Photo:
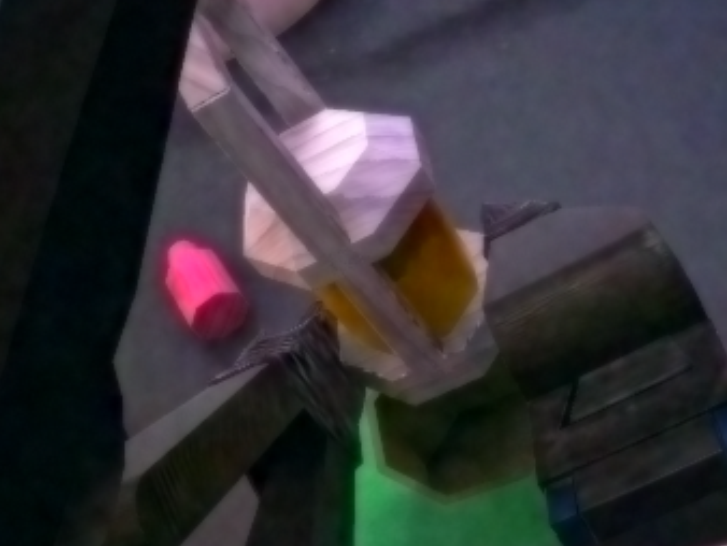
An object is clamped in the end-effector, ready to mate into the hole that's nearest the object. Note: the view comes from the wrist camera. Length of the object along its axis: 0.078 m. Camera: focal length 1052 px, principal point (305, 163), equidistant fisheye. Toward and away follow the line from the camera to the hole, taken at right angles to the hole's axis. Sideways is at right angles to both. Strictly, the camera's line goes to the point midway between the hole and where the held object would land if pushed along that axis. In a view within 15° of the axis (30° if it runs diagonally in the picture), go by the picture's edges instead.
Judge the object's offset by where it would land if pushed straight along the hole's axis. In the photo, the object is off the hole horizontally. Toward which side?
The right side
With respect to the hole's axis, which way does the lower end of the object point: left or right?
Right
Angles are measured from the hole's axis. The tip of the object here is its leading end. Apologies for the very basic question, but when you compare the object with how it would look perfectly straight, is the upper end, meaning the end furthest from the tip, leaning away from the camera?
Yes
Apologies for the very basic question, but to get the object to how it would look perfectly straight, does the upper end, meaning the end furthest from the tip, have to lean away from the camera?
No
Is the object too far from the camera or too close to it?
Too close to the camera, by 2.9 mm.
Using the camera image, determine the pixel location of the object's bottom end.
(437, 325)
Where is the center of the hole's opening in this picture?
(464, 403)
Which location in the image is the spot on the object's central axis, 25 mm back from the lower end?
(364, 232)
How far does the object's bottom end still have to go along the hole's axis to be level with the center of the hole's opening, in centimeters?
2.99 cm
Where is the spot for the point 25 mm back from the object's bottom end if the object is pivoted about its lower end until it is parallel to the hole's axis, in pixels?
(384, 242)
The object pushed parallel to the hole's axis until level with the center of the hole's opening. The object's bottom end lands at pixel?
(487, 403)
